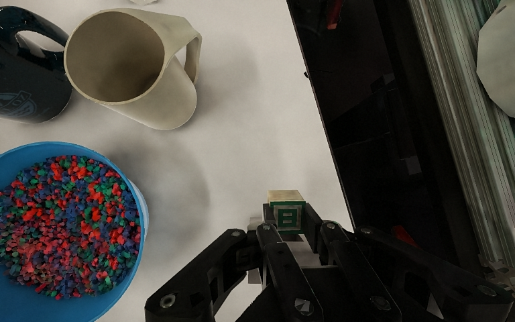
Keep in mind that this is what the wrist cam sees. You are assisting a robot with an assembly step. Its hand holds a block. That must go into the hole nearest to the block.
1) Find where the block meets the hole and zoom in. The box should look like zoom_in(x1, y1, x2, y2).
zoom_in(230, 180, 330, 280)
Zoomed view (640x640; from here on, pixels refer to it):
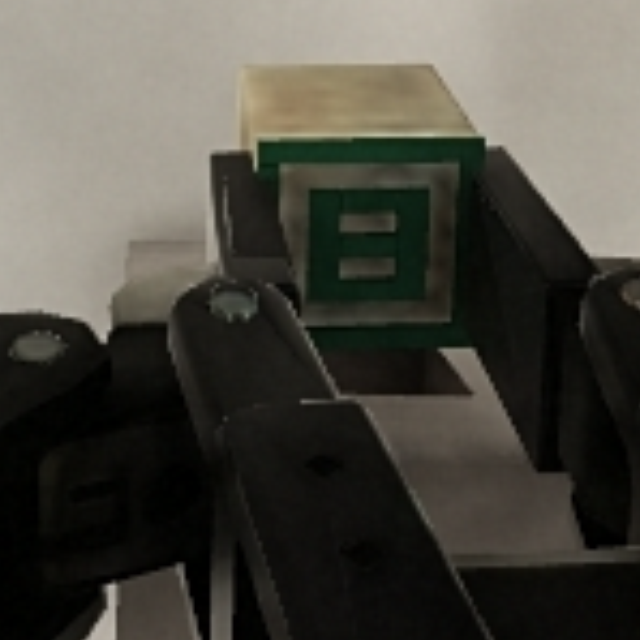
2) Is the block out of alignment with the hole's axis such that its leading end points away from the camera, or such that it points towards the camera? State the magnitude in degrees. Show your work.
If it were straight, the block would be seen about 76° from end-on
It's seen about 61° from end-on
Its tail end leans 76 - 61 = 15° towards the camera, so its leading end points away from the camera
So: 15° away
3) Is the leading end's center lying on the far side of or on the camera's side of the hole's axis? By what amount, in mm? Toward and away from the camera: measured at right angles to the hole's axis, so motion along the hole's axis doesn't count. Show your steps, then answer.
Leading end at x=346, y=292, hole at x=345, y=359
Gap along the axis ≈ 11.0 mm
Pushed straight in, it lands at x=344, y=374
Its miss has a component of 15.3 px towards the camera
Scale that way ≈ 2.22 px/mm
Offset = 15.3 / 2.22 = 6.9 mm
So: 6.9 mm to the camera's side
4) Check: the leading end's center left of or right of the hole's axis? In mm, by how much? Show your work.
Leading end at x=346, y=292, hole at x=345, y=359
Gap along the axis ≈ 11.0 mm
Pushed straight in, it lands at x=344, y=374
Its miss has a component of 0.6 px left
Scale that way ≈ 7.29 px/mm
Offset = 0.6 / 7.29 = 0.1 mm
So: 0.1 mm left
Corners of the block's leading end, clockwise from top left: x=235, y=245, x=424, y=242, x=475, y=347, x=254, y=352
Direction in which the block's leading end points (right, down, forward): [0.00, 0.98, 0.20]
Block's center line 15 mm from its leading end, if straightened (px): x=349, y=181
